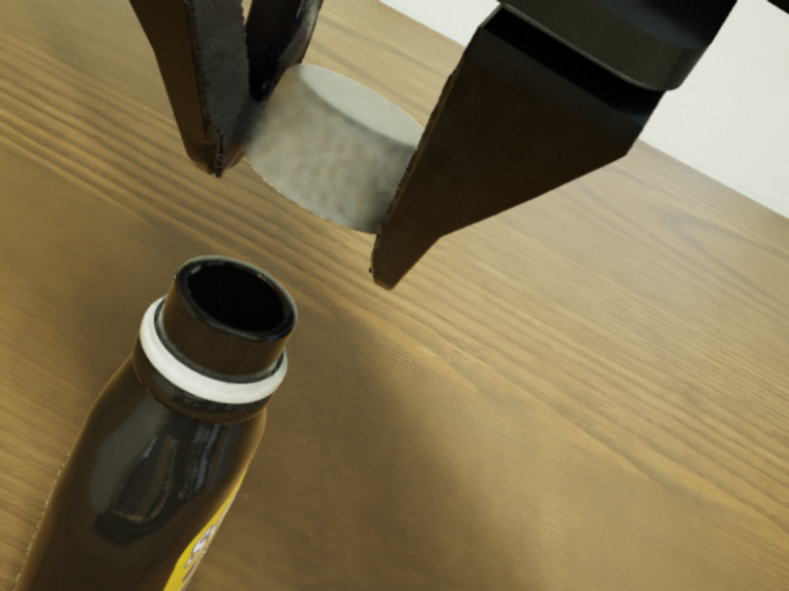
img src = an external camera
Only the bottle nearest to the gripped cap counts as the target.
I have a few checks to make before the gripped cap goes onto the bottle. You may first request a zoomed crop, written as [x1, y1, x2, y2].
[40, 0, 490, 450]
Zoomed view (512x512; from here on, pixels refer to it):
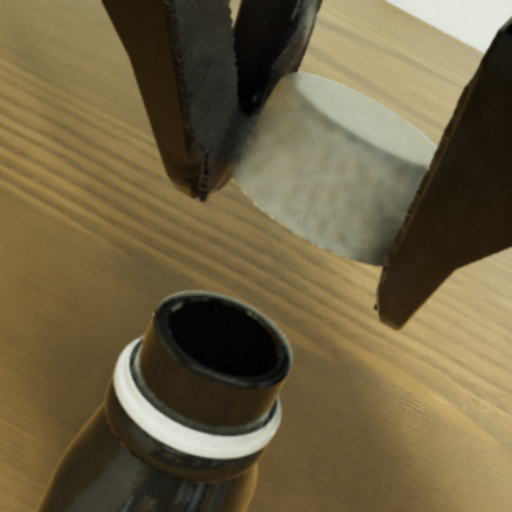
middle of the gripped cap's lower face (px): [319, 211]
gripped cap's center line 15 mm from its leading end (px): [367, 126]
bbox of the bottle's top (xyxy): [153, 288, 294, 386]
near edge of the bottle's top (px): [205, 376]
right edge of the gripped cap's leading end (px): [404, 258]
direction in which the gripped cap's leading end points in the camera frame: [-0.49, 0.79, 0.36]
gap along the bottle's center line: 29.6 mm
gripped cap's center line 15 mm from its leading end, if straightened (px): [358, 128]
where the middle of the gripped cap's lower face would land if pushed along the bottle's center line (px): [251, 353]
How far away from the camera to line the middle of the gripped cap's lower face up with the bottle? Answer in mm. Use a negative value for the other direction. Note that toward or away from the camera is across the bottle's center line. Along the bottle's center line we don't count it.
1.6
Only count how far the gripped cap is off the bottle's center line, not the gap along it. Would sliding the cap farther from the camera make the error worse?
No
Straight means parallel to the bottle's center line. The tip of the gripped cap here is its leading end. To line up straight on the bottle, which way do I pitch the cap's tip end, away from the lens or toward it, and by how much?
Away from the lens, 10°
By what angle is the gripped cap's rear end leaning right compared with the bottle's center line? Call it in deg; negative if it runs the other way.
4
